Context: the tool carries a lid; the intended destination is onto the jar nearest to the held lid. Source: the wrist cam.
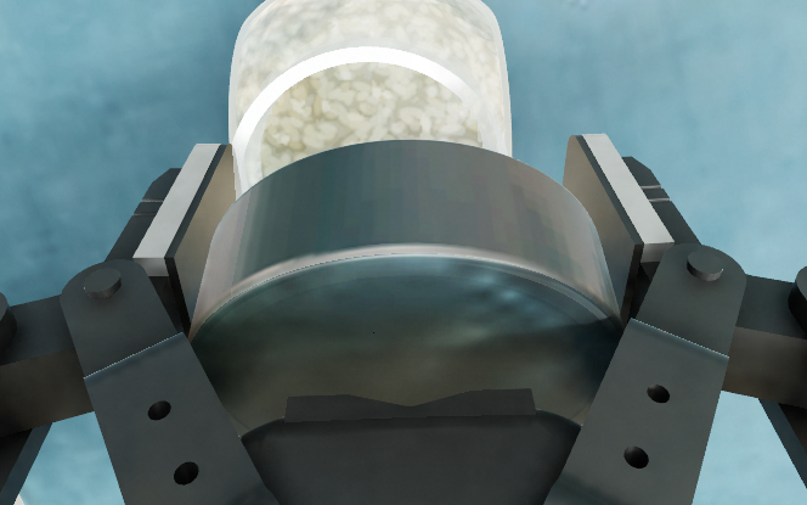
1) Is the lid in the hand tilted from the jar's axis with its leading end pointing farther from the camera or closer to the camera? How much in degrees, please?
Closer, 28.3°
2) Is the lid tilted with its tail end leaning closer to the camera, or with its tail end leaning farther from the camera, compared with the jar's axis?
Farther
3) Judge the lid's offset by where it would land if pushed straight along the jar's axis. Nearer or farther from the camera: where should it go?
nearer
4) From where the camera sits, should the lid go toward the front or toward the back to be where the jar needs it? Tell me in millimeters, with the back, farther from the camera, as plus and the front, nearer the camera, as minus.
-5.7 mm
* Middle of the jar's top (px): (369, 189)
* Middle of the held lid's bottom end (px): (406, 277)
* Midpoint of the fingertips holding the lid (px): (402, 168)
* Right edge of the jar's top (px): (512, 193)
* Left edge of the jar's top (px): (224, 186)
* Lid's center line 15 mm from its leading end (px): (407, 359)
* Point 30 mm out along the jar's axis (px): (363, 247)
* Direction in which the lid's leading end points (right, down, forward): [-0.02, -0.66, 0.75]
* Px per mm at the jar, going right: 4.7
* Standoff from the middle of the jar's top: 29.4 mm
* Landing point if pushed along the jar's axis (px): (403, 215)
